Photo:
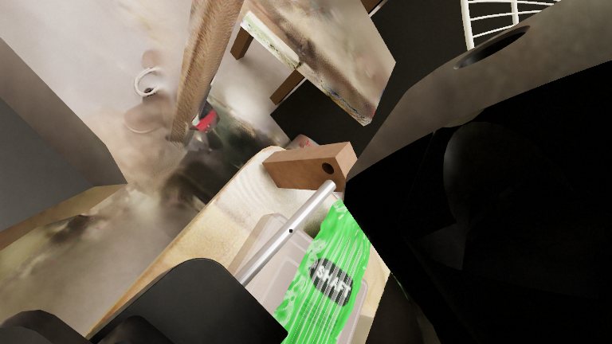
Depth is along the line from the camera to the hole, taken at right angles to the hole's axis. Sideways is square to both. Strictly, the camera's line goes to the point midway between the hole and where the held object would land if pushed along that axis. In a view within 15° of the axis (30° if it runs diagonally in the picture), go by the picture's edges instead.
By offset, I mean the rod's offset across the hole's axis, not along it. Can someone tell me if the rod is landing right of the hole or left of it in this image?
It's landing right of it.
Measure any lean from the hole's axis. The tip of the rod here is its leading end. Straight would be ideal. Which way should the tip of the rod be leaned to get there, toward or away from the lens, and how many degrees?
Away from the lens, 7°
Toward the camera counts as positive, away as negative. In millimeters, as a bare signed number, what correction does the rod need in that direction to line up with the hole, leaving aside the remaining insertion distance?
2.9
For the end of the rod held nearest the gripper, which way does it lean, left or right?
left
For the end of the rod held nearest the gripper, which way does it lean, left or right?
left
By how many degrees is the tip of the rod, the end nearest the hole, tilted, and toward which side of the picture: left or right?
2° to the right
